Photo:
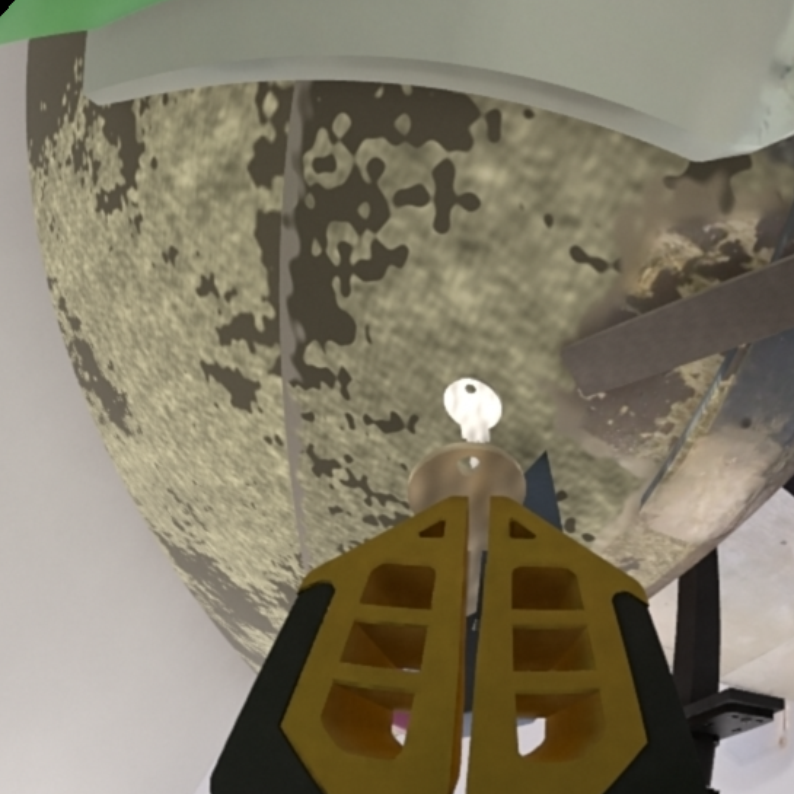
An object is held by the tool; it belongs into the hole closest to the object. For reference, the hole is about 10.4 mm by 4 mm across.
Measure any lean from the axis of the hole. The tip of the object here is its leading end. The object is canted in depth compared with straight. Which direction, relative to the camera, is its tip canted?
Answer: Toward the camera

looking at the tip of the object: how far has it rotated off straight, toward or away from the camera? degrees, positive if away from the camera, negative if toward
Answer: -5°

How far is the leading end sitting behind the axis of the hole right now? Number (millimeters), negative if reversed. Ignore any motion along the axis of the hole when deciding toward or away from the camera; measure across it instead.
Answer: 2.6

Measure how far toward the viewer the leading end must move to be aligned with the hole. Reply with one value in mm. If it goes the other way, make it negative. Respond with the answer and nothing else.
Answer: 2.6

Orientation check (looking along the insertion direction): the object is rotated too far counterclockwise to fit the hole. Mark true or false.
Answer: True

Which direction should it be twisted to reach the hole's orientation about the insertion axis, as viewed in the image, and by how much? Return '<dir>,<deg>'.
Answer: clockwise,22

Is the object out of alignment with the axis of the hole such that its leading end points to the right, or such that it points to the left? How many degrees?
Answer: 1 degree right
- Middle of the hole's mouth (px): [490, 628]
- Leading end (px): [462, 614]
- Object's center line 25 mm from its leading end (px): [464, 563]
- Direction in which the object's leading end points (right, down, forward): [-0.02, 0.84, 0.54]
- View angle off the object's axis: 31 degrees
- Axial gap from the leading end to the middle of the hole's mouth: 2.1 mm
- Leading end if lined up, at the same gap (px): [491, 626]
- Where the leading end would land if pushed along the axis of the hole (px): [462, 617]
